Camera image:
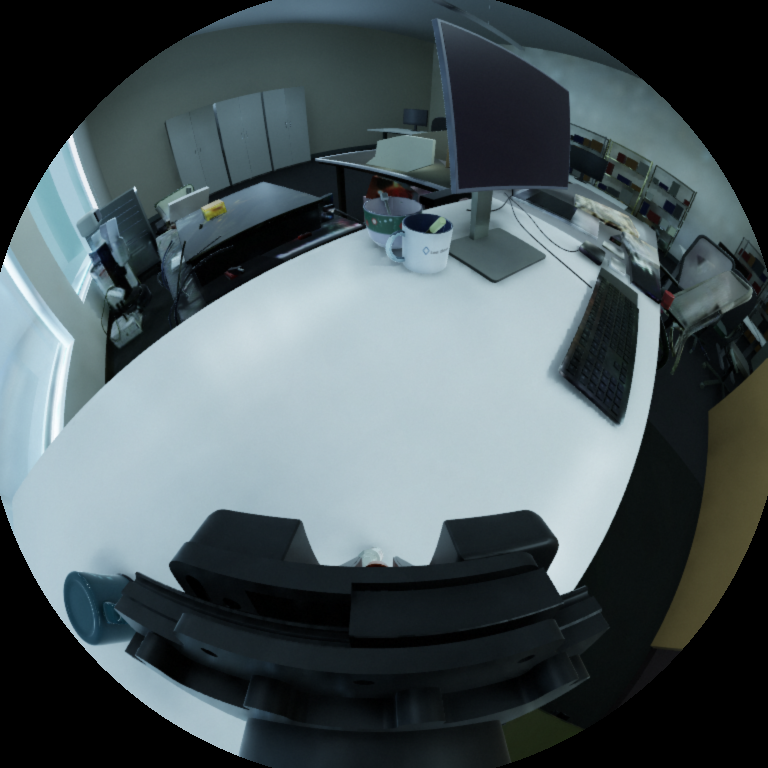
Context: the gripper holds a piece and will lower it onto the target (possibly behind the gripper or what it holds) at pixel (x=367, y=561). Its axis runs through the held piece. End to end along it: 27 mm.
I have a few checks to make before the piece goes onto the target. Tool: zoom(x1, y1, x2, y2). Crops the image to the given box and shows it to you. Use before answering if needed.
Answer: zoom(320, 500, 420, 600)
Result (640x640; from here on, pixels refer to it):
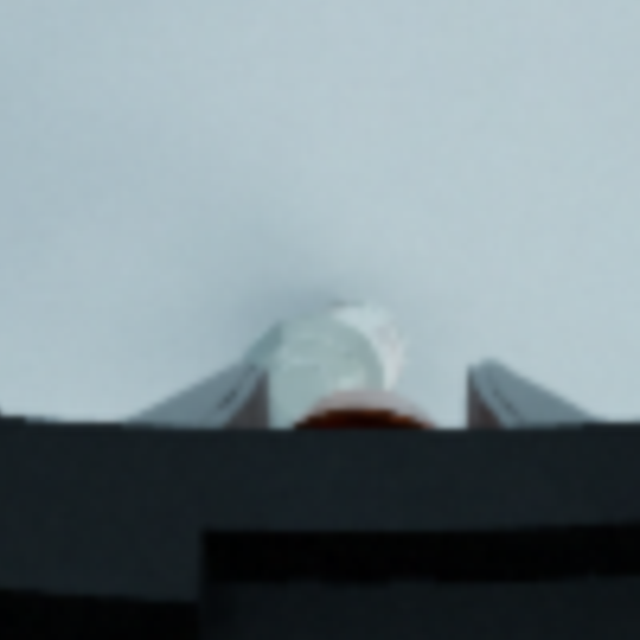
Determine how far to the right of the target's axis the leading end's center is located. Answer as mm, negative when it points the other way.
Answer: +7.5
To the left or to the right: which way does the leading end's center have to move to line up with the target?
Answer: left
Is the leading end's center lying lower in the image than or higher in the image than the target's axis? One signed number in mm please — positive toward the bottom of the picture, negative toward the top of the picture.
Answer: +4.6
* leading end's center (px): (368, 459)
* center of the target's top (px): (301, 392)
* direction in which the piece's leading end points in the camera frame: [0.04, 0.43, 0.90]
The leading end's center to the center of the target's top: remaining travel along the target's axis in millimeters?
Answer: Unclear from nearly end-on: probably 15 to 36 mm. A look from the side would settle it.
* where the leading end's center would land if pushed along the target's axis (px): (371, 433)
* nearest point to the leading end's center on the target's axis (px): (286, 411)
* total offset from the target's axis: 8.8 mm
